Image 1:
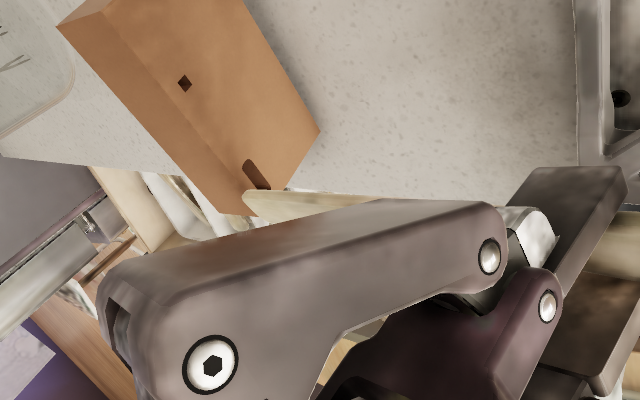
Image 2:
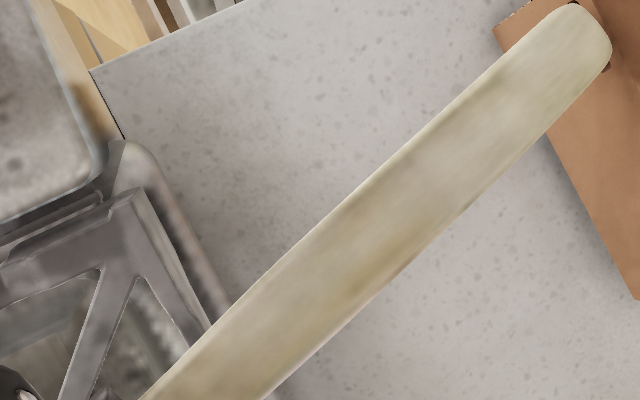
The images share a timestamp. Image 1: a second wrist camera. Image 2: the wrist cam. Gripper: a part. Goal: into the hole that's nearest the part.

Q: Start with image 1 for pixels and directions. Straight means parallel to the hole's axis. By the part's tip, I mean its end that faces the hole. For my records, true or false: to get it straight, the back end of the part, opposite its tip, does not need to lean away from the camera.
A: False
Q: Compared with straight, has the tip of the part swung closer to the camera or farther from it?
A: farther
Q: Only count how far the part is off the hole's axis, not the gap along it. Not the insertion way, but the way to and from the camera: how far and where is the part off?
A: 8.0 mm too close to the camera
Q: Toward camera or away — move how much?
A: 8.0 mm away from the camera.
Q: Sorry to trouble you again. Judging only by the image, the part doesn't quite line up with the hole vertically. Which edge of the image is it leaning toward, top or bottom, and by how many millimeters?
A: Bottom, 14.5 mm
